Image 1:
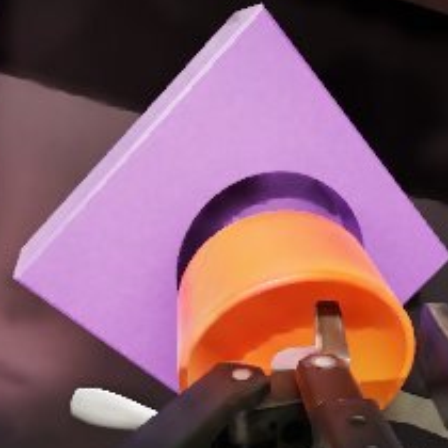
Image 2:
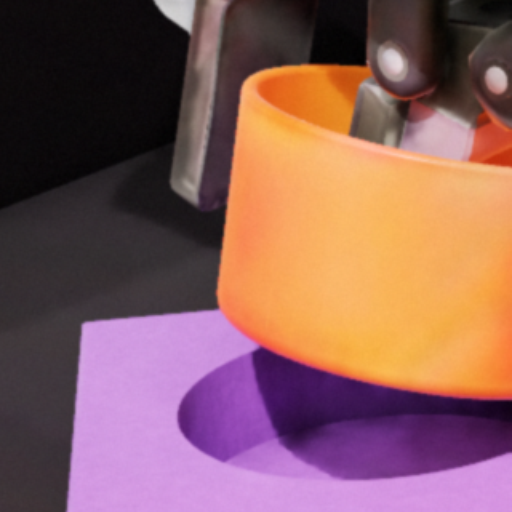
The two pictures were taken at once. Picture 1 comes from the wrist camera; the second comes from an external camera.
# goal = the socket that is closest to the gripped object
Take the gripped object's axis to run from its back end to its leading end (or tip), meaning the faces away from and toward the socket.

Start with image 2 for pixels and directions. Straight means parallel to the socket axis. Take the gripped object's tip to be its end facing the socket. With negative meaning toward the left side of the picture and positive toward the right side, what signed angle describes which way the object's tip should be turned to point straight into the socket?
+14.9°
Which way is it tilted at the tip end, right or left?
left
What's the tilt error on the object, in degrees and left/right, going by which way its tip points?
14.9° left
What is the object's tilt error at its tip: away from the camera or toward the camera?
The tip is off by 5.9° toward the camera.
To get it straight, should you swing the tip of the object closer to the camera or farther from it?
farther
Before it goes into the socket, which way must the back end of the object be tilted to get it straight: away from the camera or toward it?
The back end must be tilted 5.9° toward the camera.
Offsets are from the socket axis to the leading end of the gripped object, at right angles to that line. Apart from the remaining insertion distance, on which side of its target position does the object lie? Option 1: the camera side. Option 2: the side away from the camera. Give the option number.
2
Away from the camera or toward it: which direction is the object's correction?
Toward the camera.
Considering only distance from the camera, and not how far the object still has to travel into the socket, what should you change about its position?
Move it closer to the camera
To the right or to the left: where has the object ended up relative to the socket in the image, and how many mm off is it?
To the right, 4.5 mm
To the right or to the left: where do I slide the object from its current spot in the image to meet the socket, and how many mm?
To the left, 4.5 mm
